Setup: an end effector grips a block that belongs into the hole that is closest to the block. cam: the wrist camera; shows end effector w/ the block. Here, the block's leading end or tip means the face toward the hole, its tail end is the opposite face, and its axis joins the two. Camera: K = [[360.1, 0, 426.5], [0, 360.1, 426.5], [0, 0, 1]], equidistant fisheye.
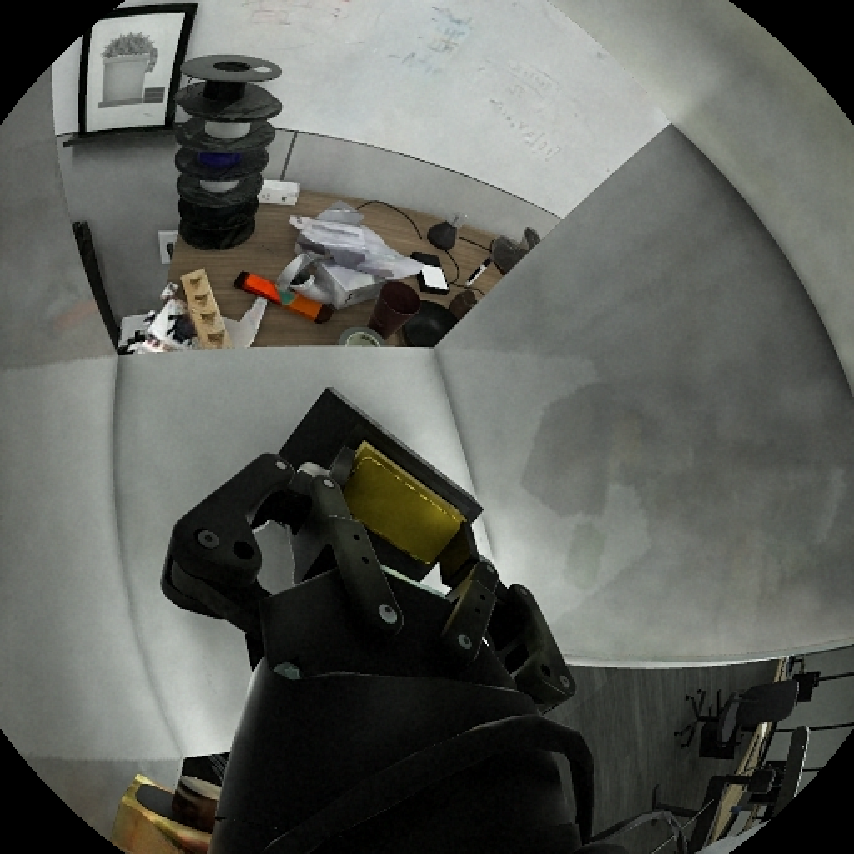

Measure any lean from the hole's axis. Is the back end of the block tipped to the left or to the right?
right
